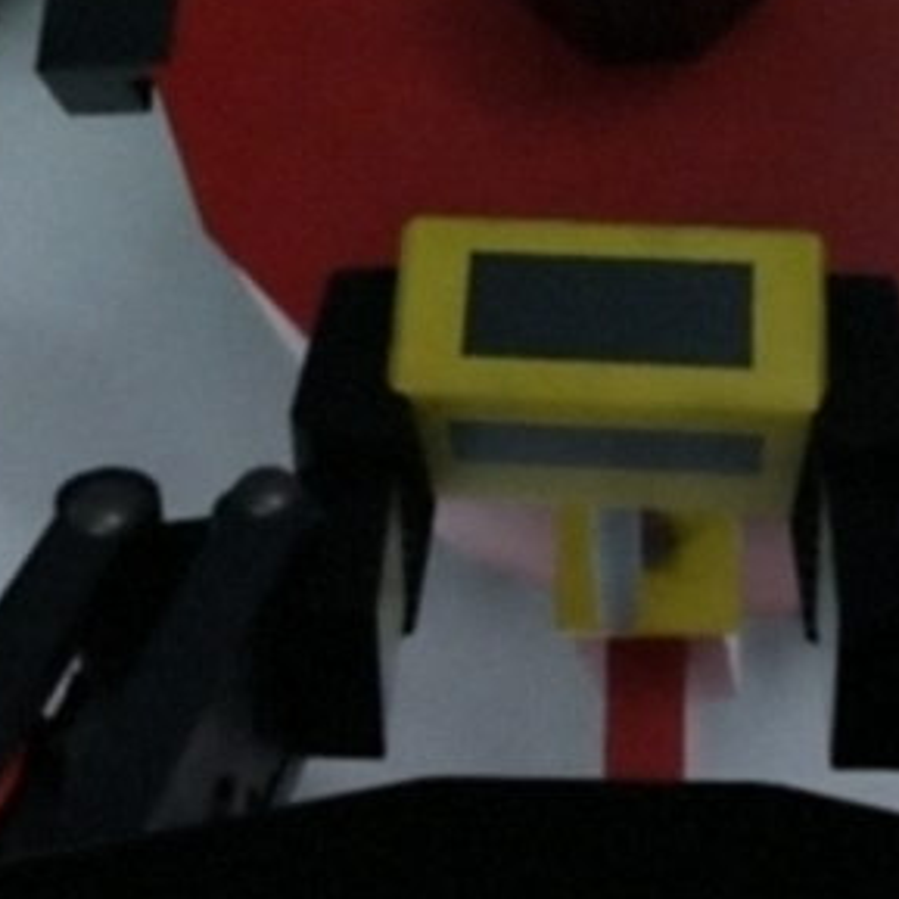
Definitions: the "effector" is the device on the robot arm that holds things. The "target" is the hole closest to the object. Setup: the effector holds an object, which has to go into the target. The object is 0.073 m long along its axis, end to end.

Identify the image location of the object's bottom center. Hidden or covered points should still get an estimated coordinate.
(619, 627)
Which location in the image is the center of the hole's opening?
(646, 536)
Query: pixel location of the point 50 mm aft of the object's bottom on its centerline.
(612, 433)
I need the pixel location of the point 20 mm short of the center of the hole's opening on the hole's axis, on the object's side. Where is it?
(628, 480)
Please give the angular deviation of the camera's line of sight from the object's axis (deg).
17 degrees
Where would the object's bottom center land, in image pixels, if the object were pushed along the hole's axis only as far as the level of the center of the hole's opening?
(620, 631)
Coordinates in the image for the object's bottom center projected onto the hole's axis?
(645, 532)
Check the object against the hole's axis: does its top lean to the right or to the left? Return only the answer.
right
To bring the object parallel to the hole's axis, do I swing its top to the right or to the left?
left
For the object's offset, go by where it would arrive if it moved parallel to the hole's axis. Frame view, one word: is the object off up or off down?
down
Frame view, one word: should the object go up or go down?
up
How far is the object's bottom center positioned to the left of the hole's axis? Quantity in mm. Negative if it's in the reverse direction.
3
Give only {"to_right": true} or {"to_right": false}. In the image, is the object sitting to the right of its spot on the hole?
{"to_right": false}
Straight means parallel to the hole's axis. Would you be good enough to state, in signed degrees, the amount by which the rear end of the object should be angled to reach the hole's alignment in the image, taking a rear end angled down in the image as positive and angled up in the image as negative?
+5°
